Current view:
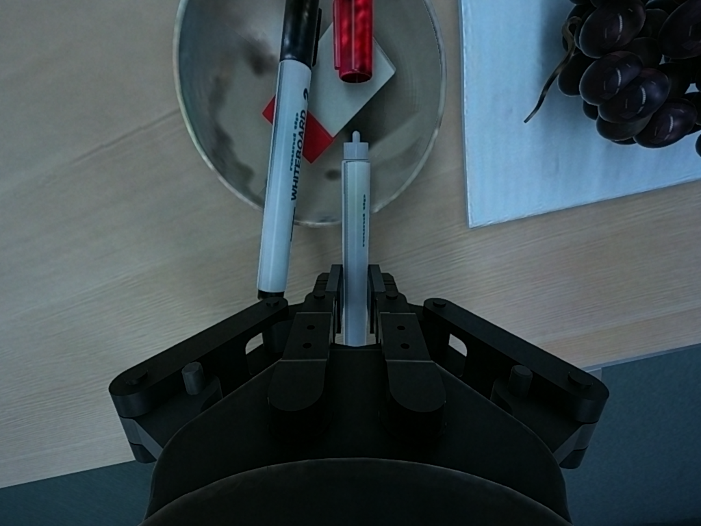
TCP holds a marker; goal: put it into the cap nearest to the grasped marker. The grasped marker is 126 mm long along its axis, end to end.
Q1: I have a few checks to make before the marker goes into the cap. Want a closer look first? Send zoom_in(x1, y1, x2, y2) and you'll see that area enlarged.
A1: zoom_in(250, 10, 480, 240)
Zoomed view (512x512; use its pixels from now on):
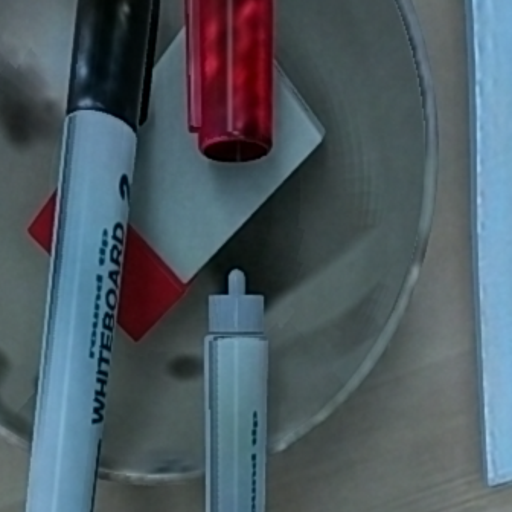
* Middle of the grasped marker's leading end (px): (236,269)
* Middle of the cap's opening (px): (235,152)
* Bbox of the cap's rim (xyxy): [203, 140, 266, 162]
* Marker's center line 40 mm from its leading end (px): (235,462)
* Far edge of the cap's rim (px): (235,162)
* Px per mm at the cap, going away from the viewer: 1.7
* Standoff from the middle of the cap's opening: 0.0217 m
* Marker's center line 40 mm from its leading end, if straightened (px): (237,465)
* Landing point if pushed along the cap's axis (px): (235,148)

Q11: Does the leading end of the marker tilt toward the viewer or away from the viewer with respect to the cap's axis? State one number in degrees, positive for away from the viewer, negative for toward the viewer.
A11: -4.0

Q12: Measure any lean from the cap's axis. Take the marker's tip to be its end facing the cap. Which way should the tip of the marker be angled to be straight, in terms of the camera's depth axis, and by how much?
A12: Away from the camera, 4.0°

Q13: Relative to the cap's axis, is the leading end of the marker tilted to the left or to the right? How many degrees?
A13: Right, 0.8 deg

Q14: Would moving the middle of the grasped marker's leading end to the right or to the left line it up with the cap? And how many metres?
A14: Left, 0.0001 m

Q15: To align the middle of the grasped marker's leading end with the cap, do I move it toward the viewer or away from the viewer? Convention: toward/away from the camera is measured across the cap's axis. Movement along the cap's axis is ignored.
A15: Away

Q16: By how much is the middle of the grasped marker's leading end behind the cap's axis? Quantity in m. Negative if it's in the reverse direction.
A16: -0.0022
